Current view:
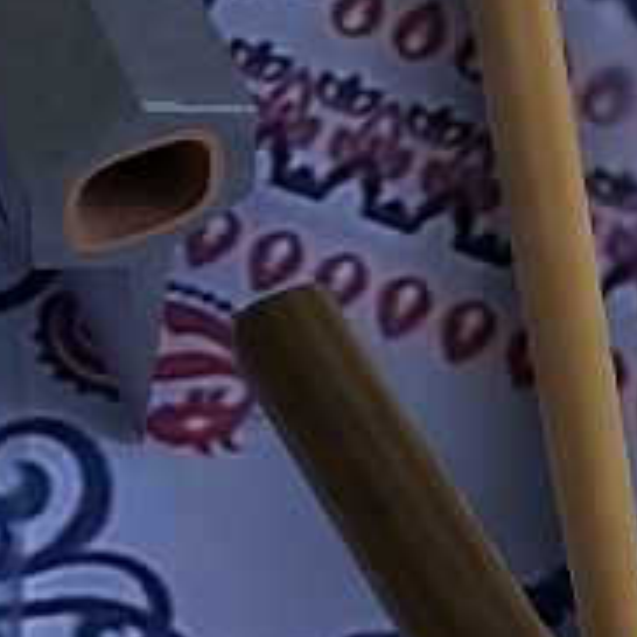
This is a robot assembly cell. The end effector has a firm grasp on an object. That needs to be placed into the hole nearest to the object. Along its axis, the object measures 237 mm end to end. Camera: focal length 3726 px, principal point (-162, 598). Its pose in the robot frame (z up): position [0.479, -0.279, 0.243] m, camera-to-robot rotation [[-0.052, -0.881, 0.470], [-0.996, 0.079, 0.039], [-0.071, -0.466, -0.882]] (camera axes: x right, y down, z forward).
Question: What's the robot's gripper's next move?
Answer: Tilt the object's tail end 4 degrees to the left and 10 degrees further from the camera, pivoting on its leading end. Move the object 4.1 mm to the left and 1.7 mm further from the camera. Then guide it straight in.

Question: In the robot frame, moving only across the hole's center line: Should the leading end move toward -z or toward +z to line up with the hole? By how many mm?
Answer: 2.7 mm -z

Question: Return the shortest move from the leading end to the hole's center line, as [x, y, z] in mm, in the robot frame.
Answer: [-1.0, 3.4, -2.7]

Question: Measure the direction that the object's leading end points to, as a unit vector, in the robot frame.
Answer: [0.93, 0.31, -0.19]

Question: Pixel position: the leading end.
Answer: (277, 321)

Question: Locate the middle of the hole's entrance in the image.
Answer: (144, 191)

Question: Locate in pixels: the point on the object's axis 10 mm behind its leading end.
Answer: (343, 426)

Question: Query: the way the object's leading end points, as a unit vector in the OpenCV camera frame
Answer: [-0.34, -0.71, 0.62]

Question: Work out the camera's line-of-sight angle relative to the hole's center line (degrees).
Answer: 59

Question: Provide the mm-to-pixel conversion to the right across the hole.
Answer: 15.0

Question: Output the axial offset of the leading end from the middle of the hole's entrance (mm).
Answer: 14.3

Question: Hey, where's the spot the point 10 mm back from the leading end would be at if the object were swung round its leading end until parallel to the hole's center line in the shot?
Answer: (339, 445)

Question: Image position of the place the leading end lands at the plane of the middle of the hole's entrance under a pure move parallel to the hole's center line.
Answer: (193, 151)

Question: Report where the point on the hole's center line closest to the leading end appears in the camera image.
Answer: (226, 361)
